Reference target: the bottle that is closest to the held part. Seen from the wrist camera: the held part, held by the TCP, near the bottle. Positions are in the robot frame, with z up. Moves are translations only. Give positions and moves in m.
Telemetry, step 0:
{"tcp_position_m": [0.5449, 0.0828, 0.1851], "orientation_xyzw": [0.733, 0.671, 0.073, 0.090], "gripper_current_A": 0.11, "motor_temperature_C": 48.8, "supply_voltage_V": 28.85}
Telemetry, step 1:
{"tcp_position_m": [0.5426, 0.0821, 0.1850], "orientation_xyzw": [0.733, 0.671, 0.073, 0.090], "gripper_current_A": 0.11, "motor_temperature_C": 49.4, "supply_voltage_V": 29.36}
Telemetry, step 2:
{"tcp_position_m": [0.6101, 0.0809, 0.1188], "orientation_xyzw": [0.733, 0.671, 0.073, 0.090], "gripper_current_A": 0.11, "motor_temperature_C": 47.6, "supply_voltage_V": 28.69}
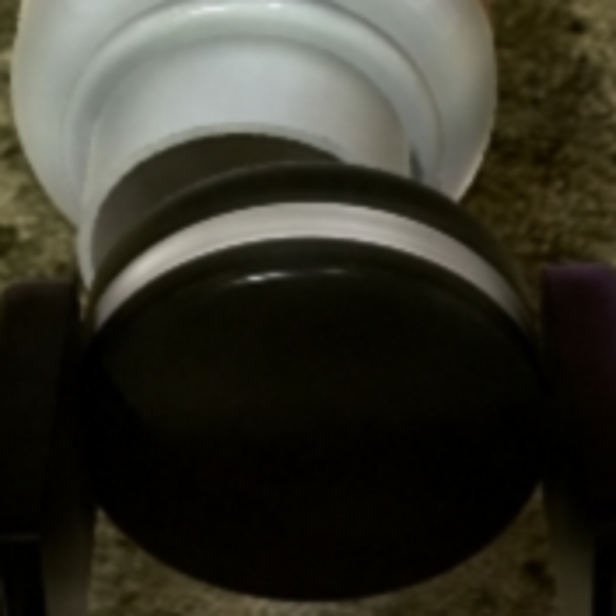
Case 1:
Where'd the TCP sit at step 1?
[0.5426, 0.0821, 0.1850]
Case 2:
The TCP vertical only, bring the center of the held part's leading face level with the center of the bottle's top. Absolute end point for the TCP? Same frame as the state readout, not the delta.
[0.6101, 0.0809, 0.1085]
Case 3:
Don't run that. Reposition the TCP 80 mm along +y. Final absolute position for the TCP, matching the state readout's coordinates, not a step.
[0.6101, 0.1609, 0.1188]
